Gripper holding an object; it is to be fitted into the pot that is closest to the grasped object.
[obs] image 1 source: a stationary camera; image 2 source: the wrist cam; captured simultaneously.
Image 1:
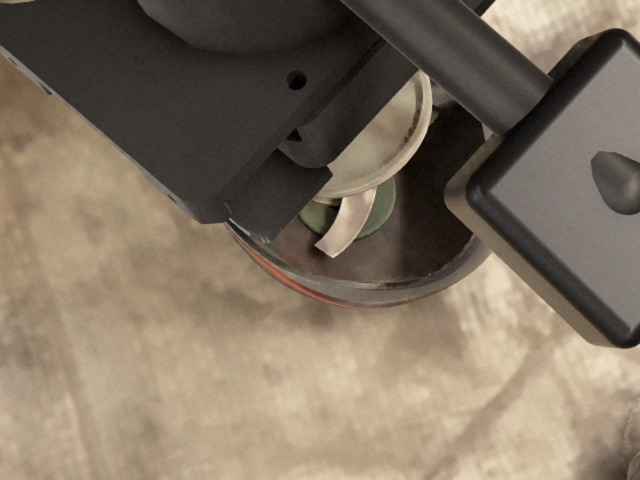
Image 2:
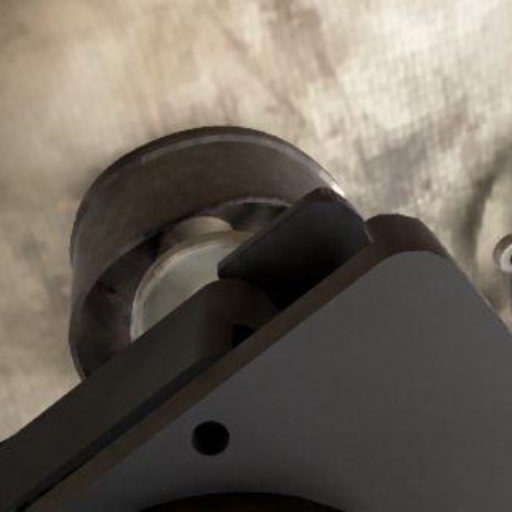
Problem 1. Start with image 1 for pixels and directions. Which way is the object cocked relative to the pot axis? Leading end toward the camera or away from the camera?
away

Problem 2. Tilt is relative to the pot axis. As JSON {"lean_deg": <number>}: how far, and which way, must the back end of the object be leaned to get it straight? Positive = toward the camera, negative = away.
{"lean_deg": -3}

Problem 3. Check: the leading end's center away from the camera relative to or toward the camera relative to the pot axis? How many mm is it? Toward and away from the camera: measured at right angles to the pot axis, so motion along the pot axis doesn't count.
away, 8.1 mm

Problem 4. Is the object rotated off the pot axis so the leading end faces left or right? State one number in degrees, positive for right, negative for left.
9

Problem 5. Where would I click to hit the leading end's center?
(338, 109)

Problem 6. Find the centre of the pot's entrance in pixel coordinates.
(348, 150)

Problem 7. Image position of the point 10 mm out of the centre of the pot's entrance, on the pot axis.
(351, 137)

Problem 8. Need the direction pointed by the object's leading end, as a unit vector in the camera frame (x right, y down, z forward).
[0.11, 0.23, 0.97]

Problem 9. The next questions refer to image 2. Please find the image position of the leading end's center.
(227, 316)

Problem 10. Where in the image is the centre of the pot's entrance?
(229, 339)

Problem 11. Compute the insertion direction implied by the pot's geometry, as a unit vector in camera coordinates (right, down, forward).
[-0.28, -0.31, 0.91]

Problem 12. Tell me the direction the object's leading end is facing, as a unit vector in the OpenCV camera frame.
[-0.13, -0.32, 0.94]

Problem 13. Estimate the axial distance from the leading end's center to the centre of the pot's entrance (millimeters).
4.7 mm

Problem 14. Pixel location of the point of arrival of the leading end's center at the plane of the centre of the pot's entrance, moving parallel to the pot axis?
(223, 306)

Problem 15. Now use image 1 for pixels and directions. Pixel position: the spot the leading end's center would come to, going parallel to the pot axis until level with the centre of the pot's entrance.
(337, 115)
